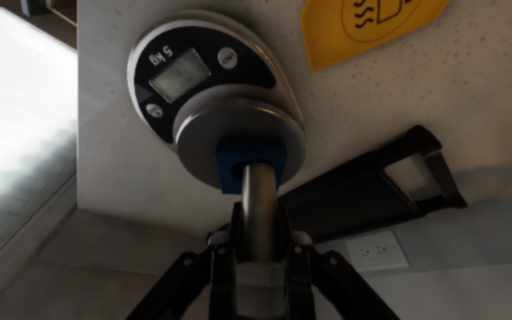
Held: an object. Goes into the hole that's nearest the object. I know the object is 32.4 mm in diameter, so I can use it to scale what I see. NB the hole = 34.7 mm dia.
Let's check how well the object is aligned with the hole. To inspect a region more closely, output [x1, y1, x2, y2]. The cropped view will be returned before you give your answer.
[140, 90, 330, 280]
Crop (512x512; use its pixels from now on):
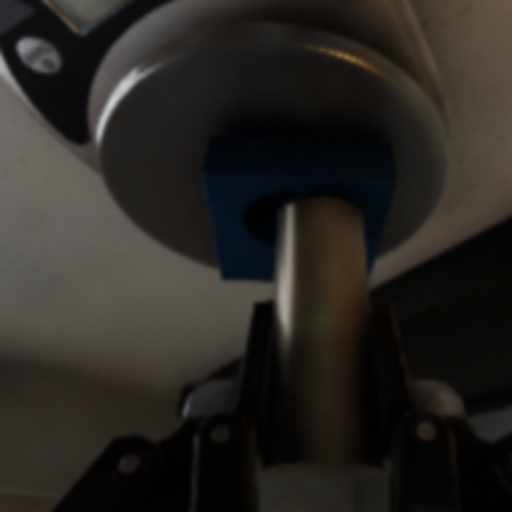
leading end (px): (320, 219)
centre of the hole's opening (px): (288, 221)
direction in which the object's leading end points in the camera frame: [0.00, -0.76, 0.65]
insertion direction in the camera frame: [0.02, -0.74, 0.68]
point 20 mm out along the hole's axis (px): (285, 266)
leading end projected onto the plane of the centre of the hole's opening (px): (320, 215)
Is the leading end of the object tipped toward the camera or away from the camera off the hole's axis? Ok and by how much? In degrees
2 degrees toward
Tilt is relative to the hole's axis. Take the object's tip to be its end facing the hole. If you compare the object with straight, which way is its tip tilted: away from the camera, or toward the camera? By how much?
Toward the camera, 2 degrees
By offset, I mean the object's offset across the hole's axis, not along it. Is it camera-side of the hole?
Yes.
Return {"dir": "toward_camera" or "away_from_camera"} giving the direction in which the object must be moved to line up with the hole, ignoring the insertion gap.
{"dir": "away_from_camera"}
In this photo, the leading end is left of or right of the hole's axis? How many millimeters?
12.1 mm right
